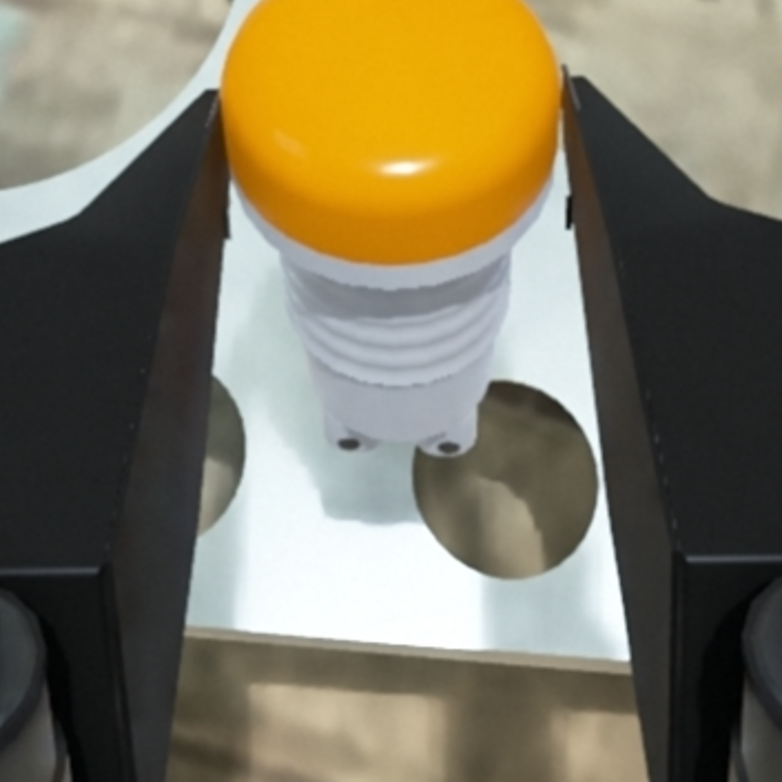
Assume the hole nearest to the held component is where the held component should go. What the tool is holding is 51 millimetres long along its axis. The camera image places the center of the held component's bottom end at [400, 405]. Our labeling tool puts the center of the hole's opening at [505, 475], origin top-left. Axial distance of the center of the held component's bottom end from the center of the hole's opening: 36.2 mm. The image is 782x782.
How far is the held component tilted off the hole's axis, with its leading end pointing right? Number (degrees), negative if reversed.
+0.4

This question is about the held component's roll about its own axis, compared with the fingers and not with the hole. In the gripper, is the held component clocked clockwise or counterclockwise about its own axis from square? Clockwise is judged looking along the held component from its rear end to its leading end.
Clockwise

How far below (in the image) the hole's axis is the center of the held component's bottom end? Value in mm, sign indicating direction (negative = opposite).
+1

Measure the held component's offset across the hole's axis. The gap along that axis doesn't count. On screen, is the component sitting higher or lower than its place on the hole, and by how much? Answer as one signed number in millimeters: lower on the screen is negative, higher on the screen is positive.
-1 mm

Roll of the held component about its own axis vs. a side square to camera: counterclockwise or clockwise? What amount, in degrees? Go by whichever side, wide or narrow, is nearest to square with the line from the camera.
3.1° clockwise

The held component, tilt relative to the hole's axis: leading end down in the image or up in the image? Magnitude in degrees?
17.0° down

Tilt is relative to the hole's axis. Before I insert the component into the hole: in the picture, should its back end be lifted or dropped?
Dropped
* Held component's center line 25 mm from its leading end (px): [395, 244]
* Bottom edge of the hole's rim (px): [512, 580]
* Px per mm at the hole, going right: 8.7
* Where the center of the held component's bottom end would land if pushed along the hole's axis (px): [401, 490]
